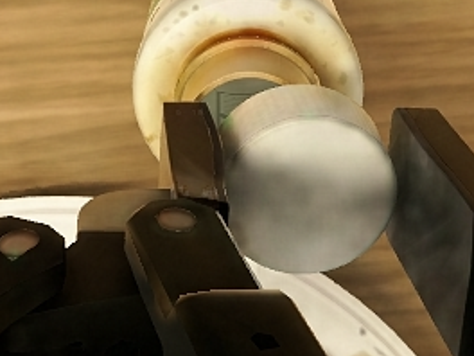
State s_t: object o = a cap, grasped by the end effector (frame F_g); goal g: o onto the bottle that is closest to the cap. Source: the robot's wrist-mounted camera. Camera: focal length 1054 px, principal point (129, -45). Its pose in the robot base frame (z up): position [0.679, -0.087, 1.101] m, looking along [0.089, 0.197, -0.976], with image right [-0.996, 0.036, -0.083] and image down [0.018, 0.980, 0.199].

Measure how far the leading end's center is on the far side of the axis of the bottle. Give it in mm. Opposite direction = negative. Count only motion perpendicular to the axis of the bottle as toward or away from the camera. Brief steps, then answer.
Leading end at (294, 162), bottle at (250, 136)
Gap along the axis ≈ 5.8 mm
Pushed straight on, it lands at (291, 148)
Its miss has a component of 16.5 px away from the camera
Scale that way ≈ 5.8 px/mm
Offset = 16.5 / 5.8 = 2.8 mm
Answer: 2.8
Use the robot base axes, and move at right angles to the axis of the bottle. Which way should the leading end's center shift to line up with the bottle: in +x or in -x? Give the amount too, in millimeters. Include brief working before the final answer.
Move right ≈ -6.3 mm, along [-0.99, -0.11, 0.00]
Move away from the camera ≈ -2.9 mm, along [-0.11, 0.99, 0.00]
x: -6.3 × -0.99 + -2.9 × -0.11 = 6.6 mm
Answer: 6.6 mm +x
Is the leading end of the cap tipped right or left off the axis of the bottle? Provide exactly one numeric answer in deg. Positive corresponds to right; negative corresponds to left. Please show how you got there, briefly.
Leading end at (294, 162)
10 mm back along its center line: (306, 195)
If it were straight, that would be at (298, 189)
The difference has a component of 7.2 px right
At about 6.78 px/mm, that's 7.2 / 6.78 = 1.1 mm
Its back end leans asin(1.1 / 10) = 6° that way, so its leading end points left
Answer: -6
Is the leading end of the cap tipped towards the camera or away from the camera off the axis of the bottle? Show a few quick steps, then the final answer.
Leading end at (294, 162)
10 mm back along its center line: (306, 195)
If it were straight, that would be at (298, 189)
The difference has a component of 7.6 px away from the camera
At about 6.3 px/mm, that's 7.6 / 6.3 = 1.2 mm
Its back end leans asin(1.2 / 10) = 7° that way, so its leading end points towards the camera
Answer: Towards
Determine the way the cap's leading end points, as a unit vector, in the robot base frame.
[0.12, -0.11, -0.99]
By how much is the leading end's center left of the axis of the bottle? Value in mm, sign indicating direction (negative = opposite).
-6.3
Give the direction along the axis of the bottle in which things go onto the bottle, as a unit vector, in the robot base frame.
[0.00, 0.00, -1.00]
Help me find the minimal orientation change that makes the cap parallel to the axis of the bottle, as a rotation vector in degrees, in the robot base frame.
[6, 7, 0]
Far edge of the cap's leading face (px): (302, 238)
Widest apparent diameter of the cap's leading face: 177 px
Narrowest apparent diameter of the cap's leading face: 155 px
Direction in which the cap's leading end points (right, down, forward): [-0.04, -0.30, 0.95]
